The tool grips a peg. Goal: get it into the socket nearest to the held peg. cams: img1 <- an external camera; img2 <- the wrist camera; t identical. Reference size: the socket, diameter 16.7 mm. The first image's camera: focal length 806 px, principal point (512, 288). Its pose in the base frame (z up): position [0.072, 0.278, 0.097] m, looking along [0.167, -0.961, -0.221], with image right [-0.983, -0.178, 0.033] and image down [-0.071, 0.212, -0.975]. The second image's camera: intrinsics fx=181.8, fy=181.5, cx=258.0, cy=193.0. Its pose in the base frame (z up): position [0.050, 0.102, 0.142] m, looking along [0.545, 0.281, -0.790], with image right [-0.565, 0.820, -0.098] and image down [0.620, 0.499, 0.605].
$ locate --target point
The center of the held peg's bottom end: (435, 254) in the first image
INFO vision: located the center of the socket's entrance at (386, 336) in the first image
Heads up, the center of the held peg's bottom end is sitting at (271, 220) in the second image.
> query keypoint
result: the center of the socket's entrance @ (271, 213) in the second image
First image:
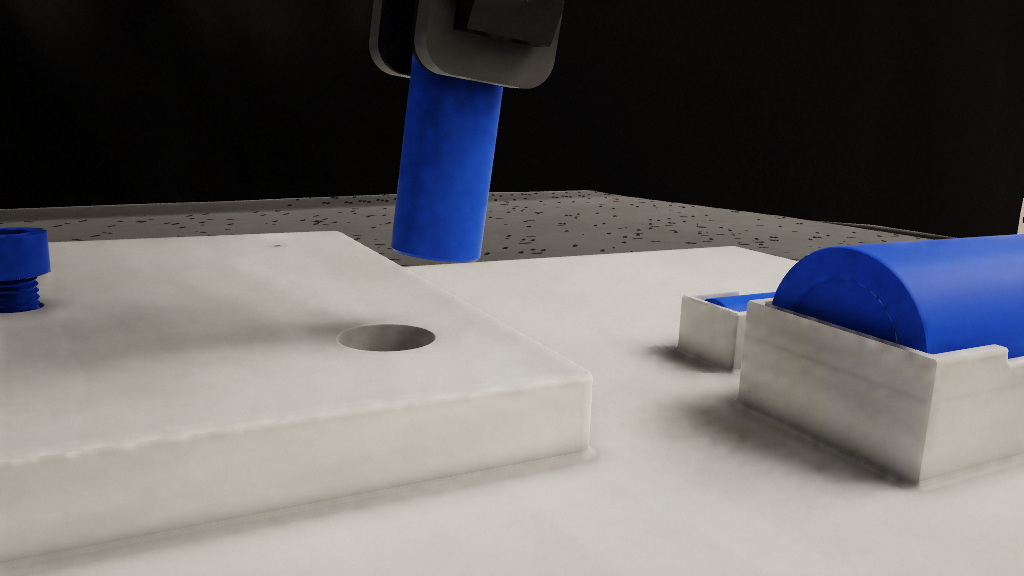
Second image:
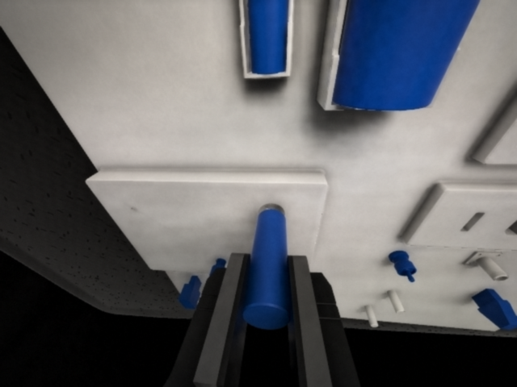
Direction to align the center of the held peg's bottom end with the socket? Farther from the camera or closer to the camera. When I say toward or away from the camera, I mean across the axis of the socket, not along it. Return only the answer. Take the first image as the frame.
closer

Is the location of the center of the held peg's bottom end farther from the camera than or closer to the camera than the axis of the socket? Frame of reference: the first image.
farther

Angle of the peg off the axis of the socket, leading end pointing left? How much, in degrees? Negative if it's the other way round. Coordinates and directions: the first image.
+6.4

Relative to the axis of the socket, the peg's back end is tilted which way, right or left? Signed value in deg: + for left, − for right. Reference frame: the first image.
-6.4

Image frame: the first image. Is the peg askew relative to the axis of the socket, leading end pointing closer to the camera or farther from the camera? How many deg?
2.1 degrees closer

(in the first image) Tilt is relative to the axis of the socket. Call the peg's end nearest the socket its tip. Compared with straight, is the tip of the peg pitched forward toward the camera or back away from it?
The tip is pitched forward toward the camera.

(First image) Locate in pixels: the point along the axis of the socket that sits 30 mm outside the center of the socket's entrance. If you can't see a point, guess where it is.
(386, 163)

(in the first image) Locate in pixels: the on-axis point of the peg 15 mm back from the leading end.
(446, 168)

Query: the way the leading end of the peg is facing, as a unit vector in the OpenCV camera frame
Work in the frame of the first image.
[-0.14, 0.98, 0.17]

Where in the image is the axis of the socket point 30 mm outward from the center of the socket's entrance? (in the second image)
(269, 254)

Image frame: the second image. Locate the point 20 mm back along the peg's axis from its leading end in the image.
(269, 248)

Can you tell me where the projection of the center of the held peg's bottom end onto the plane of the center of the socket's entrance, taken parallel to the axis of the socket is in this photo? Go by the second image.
(272, 203)

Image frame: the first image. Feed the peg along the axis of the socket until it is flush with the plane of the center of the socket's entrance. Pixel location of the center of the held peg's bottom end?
(434, 332)
